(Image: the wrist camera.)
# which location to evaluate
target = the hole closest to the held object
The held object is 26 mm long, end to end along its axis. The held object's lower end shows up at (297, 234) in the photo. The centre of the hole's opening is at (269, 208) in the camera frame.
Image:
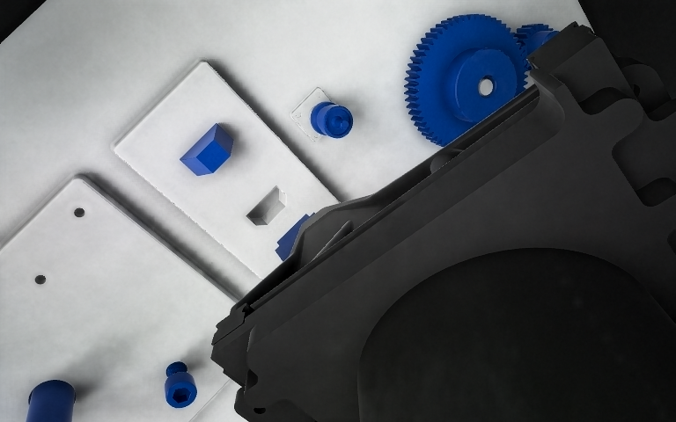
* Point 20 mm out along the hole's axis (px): (282, 221)
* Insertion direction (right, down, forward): [-0.37, -0.27, 0.89]
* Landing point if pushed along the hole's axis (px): (281, 218)
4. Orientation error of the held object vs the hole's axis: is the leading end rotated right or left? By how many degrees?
Right, 3.2 deg
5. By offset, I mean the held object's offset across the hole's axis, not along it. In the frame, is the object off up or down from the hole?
down
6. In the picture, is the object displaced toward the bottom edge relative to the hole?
Yes
